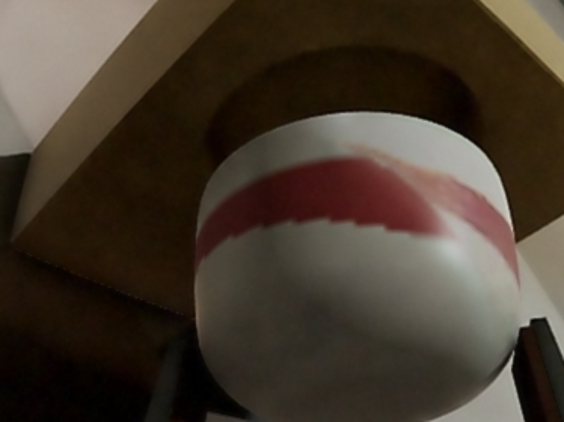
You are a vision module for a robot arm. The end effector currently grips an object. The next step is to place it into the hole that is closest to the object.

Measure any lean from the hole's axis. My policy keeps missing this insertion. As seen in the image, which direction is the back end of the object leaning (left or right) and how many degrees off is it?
Left, 3 degrees

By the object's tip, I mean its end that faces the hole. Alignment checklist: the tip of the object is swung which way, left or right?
right

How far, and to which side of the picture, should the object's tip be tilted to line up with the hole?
3° to the left

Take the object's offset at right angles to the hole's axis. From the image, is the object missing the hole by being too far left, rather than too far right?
Yes
